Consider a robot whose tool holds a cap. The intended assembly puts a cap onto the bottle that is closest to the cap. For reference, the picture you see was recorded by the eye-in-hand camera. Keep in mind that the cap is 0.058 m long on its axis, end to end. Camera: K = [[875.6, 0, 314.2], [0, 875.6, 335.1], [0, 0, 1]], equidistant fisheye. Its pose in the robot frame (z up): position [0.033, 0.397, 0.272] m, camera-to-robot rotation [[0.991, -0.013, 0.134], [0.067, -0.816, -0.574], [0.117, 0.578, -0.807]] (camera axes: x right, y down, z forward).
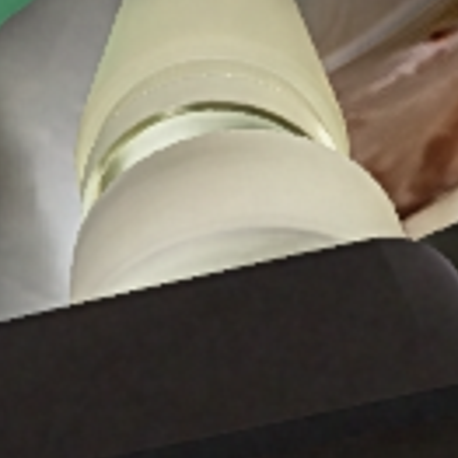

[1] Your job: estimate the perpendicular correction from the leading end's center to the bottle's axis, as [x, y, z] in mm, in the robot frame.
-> [-3.7, -2.5, 0.0]
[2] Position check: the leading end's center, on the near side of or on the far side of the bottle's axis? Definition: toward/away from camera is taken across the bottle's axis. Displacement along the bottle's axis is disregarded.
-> Near side
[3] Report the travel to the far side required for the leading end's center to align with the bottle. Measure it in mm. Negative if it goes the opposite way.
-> +2.3
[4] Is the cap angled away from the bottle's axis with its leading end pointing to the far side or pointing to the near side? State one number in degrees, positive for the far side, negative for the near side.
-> -7.0
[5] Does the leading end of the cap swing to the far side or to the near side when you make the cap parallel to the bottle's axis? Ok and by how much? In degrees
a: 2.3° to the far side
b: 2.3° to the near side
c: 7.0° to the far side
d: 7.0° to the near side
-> c
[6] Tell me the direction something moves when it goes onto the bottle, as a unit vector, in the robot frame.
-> [0.00, 0.00, -1.00]
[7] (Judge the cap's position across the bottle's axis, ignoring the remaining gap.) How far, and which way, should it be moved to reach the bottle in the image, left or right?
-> 3.9 mm left
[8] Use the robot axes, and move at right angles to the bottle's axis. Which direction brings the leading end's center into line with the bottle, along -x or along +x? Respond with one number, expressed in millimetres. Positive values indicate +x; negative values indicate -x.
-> -3.7
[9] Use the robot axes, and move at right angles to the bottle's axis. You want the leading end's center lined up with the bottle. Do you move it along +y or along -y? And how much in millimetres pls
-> -y, 2.5 mm
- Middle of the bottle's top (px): [214, 228]
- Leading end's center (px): [239, 275]
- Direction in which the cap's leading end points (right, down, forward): [-0.14, -0.67, 0.73]
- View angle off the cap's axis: 38.6°
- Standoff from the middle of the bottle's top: 20.9 mm
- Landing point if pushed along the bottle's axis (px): [234, 215]
